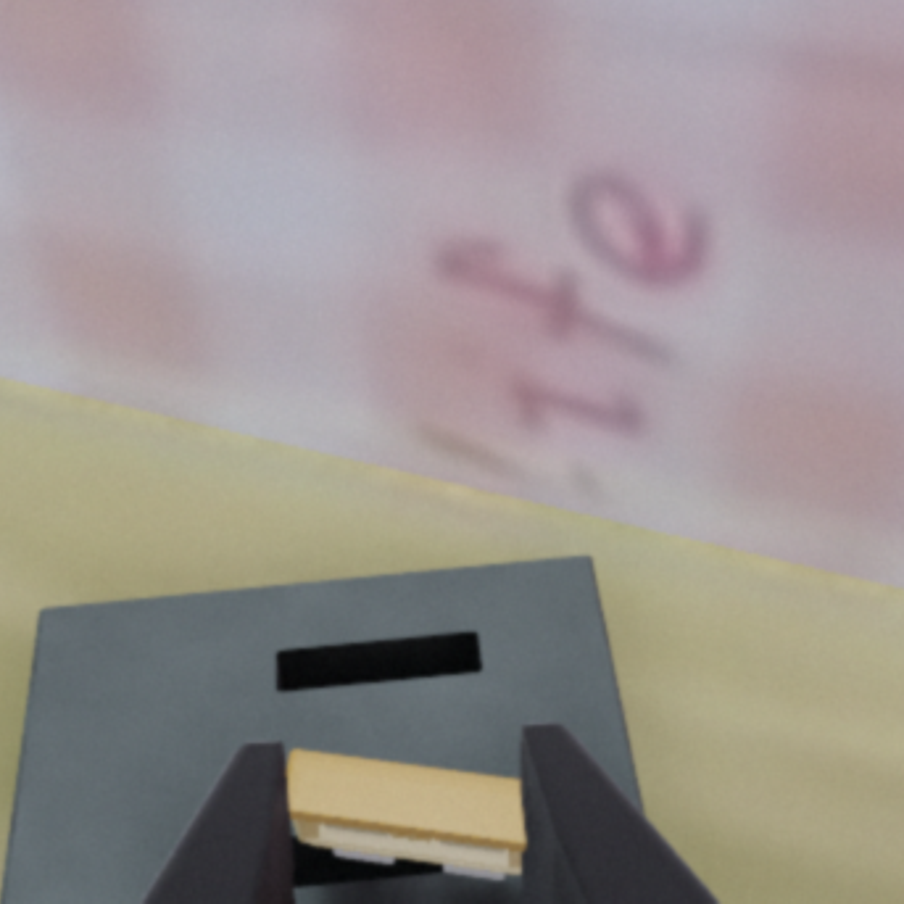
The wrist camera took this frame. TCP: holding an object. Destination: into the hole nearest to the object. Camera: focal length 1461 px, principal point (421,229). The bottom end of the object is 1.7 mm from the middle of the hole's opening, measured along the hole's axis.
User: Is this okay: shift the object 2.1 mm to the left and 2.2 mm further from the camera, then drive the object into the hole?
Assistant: Not yet. Swing the object's top 11° further from the camera, pivoting on its leading end. Twist it 13° anticlockwise, as seen from its top. Then make that move, and push it straight in.
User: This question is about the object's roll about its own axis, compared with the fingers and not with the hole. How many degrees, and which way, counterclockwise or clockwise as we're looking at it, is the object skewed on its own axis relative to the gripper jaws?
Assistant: 12 degrees clockwise
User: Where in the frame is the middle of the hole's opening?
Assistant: (391,851)
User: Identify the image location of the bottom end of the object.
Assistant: (419,864)
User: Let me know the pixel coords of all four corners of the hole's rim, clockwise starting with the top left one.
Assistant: (277,838), (501,815), (507,865), (277,889)
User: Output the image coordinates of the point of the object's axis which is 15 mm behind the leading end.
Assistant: (411,808)
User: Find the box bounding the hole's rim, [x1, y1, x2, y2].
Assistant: [277, 815, 507, 889]
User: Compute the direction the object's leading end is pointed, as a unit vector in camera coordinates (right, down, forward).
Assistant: [0.04, 0.62, 0.79]
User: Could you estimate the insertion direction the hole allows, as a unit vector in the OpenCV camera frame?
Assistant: [0.05, 0.75, 0.66]
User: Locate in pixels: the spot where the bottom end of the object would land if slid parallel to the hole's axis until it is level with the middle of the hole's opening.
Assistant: (420,874)
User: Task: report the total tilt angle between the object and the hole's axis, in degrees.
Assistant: 11°
